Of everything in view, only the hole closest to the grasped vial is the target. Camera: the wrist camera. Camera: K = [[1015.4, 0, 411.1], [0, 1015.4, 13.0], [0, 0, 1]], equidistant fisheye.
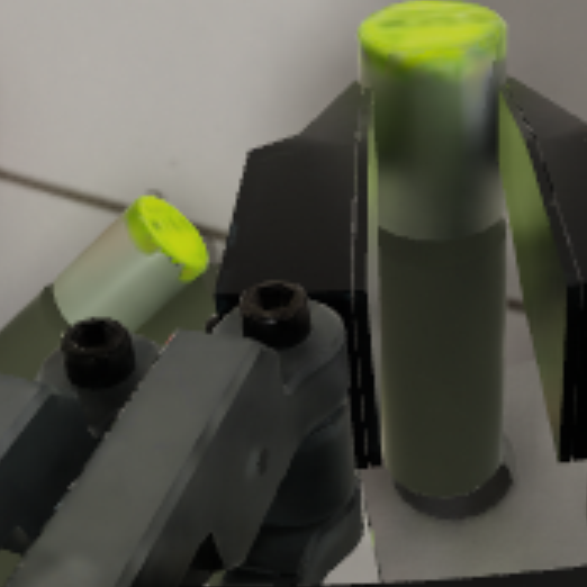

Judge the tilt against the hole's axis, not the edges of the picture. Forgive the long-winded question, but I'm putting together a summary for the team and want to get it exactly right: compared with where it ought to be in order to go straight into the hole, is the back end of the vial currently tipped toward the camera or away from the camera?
Away

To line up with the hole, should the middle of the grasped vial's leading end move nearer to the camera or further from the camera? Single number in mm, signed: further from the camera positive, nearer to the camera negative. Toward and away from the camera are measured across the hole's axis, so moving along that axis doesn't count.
1.3

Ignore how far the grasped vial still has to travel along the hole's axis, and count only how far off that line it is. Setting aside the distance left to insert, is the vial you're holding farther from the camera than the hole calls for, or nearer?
Nearer
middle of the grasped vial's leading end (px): (443, 460)
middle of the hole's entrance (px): (452, 463)
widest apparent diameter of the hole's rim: 128 px
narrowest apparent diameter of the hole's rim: 109 px
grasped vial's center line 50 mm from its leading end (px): (436, 208)
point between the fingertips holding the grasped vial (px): (432, 95)
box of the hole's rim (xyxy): [388, 410, 516, 520]
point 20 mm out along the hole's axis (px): (451, 405)
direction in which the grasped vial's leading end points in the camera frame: [0.03, 0.94, 0.34]
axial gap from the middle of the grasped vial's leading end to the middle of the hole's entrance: 3.9 mm
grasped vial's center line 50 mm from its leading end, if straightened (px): (435, 280)
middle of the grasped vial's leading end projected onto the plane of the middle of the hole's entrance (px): (443, 470)
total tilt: 17 degrees
